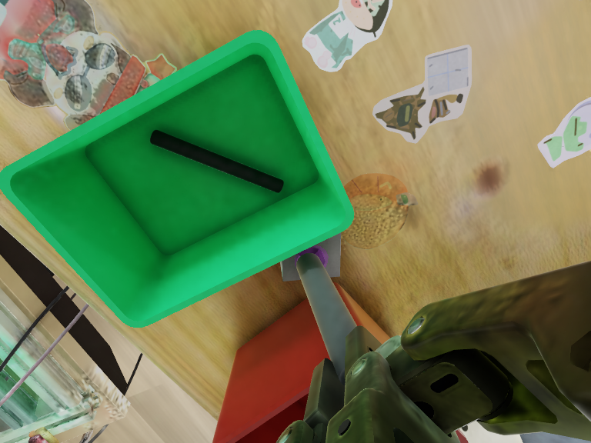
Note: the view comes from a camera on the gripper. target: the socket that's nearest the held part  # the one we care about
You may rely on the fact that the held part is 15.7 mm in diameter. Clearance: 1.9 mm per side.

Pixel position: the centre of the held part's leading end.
[308, 263]
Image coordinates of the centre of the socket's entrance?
[311, 260]
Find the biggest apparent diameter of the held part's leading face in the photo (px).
25 px
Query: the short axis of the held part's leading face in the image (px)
22 px
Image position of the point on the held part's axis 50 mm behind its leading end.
[325, 302]
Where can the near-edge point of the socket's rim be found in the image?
[307, 248]
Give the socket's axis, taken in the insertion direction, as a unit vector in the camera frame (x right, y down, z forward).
[-0.11, -0.39, 0.91]
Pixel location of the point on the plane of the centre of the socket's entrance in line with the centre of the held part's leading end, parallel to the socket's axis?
[305, 253]
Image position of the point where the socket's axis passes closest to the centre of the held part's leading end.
[314, 270]
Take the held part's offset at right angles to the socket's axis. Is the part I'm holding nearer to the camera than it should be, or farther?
It's nearer than it should be.
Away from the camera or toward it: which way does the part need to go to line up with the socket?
away
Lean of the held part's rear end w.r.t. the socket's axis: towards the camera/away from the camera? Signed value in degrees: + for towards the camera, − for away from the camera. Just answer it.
+5.9
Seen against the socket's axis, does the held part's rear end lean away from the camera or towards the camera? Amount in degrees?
towards, 5.9 degrees
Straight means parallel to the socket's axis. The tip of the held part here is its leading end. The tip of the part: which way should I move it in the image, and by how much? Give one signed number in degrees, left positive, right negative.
-3.7°
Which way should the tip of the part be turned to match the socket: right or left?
Right
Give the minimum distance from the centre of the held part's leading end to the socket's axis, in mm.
7.3 mm
